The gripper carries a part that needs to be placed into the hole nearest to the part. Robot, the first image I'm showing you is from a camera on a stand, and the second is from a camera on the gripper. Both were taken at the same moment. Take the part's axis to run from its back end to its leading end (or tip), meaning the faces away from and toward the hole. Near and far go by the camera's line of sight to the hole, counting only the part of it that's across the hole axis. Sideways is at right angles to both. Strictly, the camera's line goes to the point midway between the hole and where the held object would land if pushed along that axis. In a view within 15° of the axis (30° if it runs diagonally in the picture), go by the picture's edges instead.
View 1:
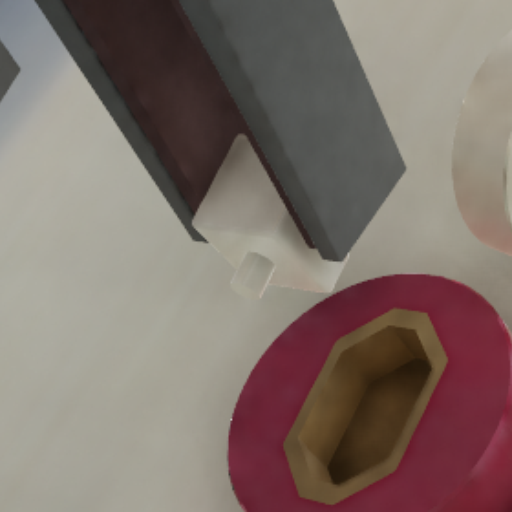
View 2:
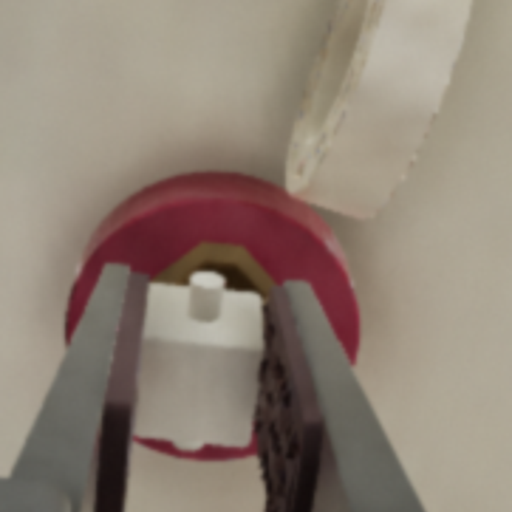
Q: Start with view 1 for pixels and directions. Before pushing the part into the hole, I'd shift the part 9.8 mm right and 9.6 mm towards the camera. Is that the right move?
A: Not yet. That move goes the wrong way. Tilt the part's back end 3 deg right, pivoting on its leading end. Shift the part 9.8 mm left and 9.6 mm towards the camera. Then guide it straight in.

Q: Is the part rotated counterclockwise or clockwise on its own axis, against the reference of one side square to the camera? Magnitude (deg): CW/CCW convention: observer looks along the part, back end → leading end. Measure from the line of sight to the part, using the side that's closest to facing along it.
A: Counterclockwise, 30 deg
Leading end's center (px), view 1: (311, 243)
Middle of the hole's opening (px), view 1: (364, 402)
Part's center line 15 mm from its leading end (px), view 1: (262, 189)
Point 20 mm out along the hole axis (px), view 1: (306, 336)
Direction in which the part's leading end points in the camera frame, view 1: [0.44, 0.53, 0.72]
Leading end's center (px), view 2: (198, 334)
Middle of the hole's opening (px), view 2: (210, 339)
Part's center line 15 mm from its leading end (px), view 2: (196, 387)
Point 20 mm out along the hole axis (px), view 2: (209, 394)
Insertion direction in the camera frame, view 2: [0.09, -0.49, 0.87]
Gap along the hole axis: 25.5 mm
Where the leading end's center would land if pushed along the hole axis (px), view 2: (200, 268)
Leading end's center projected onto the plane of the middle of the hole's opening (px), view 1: (383, 332)
